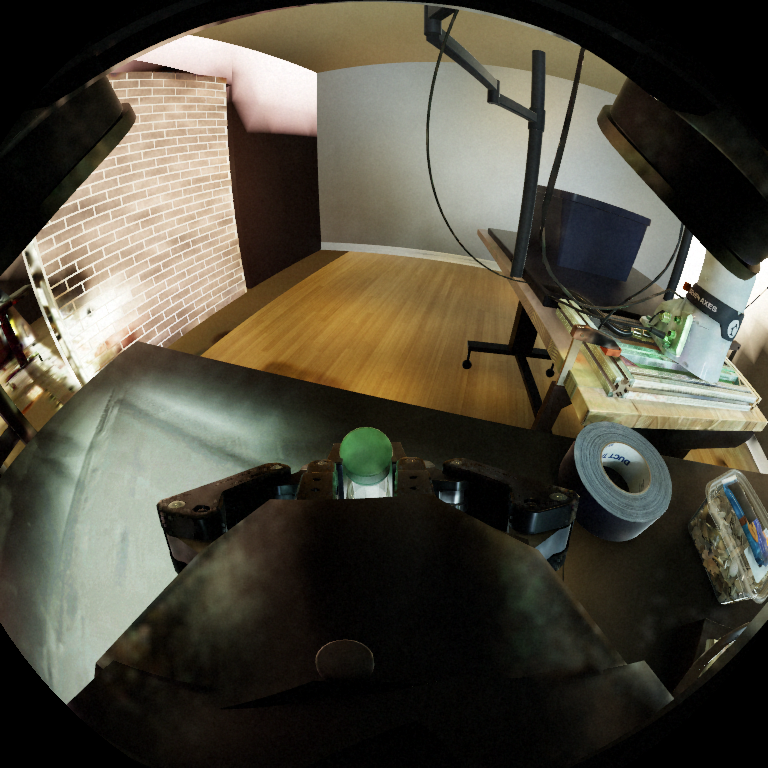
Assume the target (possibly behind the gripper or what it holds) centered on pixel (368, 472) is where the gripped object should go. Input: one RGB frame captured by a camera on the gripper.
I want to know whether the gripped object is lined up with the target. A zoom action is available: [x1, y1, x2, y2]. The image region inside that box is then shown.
[290, 420, 390, 520]
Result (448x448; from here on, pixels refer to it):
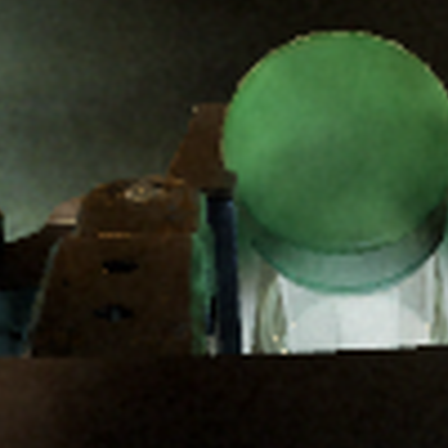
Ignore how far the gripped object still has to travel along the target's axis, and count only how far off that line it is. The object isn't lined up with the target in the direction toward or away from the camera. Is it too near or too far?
Too far
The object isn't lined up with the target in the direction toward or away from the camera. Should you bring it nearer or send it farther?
Nearer
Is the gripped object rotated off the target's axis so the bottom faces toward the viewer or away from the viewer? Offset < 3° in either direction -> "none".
away
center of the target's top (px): (349, 234)
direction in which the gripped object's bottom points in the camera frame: [-0.02, 0.51, 0.86]
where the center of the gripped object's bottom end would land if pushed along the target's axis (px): (348, 223)
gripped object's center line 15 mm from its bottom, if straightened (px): (342, 119)
